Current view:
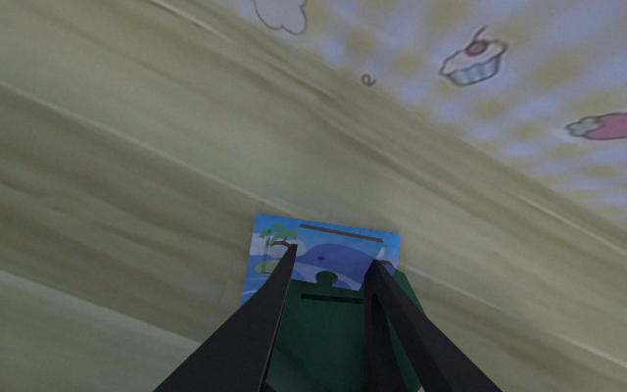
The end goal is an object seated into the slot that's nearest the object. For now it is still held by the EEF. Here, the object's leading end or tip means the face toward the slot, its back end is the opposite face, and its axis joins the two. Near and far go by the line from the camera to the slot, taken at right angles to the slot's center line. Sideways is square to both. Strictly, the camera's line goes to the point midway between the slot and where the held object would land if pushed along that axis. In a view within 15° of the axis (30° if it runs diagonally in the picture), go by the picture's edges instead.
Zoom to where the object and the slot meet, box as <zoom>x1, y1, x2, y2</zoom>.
<zoom>150, 82, 460, 392</zoom>
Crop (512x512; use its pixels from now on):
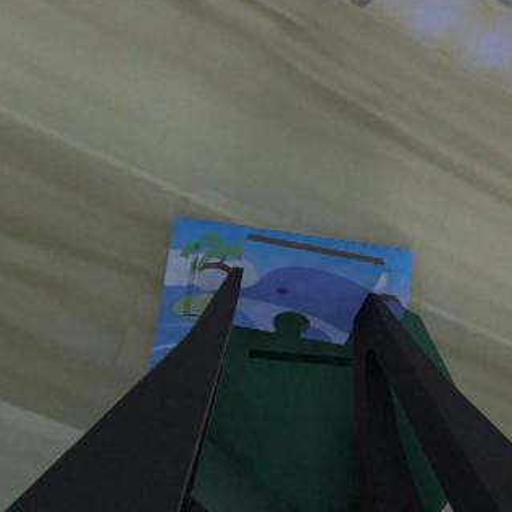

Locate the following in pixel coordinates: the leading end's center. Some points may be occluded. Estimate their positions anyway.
(287, 331)

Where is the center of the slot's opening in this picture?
(338, 361)

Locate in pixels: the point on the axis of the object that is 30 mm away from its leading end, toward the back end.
(308, 272)

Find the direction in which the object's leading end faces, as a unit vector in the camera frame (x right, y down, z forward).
[-0.18, 0.81, 0.55]

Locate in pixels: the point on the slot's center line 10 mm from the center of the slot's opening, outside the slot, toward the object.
(347, 344)

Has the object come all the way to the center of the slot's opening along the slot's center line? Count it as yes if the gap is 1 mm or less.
no

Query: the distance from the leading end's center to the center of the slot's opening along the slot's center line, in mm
11.0 mm

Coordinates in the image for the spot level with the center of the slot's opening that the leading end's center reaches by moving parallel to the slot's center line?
(280, 350)

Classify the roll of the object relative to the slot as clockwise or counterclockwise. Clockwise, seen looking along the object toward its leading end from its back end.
clockwise

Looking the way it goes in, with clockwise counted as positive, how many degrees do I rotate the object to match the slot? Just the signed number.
-6

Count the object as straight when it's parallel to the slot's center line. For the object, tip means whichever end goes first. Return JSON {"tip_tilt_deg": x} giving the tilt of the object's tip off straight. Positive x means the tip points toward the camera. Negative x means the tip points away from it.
{"tip_tilt_deg": -4}

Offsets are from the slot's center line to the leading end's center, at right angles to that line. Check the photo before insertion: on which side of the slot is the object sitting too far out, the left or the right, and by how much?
The left, 20.0 mm

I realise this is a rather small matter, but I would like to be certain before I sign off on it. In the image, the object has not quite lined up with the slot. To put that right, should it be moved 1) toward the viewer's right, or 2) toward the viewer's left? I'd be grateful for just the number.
1
